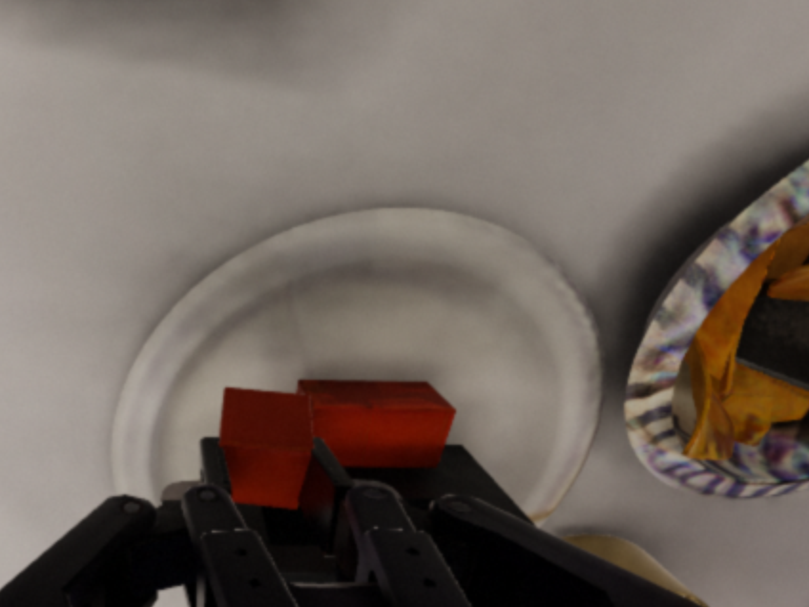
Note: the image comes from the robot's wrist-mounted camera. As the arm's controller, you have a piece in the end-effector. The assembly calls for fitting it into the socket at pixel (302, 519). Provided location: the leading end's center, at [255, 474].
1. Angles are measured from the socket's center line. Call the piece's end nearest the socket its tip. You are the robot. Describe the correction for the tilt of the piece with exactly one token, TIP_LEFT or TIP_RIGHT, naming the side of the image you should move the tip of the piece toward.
TIP_RIGHT
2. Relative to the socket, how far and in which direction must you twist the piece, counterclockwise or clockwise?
Twist it 7° counterclockwise.
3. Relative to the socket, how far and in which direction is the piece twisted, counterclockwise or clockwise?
It's twisted 7° clockwise.
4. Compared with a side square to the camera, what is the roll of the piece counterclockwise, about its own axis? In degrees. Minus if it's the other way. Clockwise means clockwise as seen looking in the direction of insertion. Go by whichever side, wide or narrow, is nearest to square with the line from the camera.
8
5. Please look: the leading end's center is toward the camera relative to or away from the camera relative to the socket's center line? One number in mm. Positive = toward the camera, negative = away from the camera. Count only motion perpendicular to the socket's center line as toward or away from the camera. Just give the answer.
8.4
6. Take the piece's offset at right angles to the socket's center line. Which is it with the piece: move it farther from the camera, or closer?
Move it farther from the camera, 8.4 mm.
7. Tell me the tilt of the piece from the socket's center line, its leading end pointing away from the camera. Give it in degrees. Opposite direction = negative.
15
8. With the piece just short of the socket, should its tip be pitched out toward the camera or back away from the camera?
Out toward the camera
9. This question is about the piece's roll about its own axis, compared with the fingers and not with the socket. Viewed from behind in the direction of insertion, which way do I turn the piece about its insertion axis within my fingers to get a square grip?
Anticlockwise
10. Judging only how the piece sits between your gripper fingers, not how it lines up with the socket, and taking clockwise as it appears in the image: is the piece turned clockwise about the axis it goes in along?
Yes
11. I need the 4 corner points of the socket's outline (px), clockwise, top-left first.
[258, 496], [331, 497], [352, 546], [269, 544]
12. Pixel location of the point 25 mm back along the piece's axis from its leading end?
[265, 425]
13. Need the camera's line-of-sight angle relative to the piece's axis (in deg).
41°
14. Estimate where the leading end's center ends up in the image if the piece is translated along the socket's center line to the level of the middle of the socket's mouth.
[249, 524]
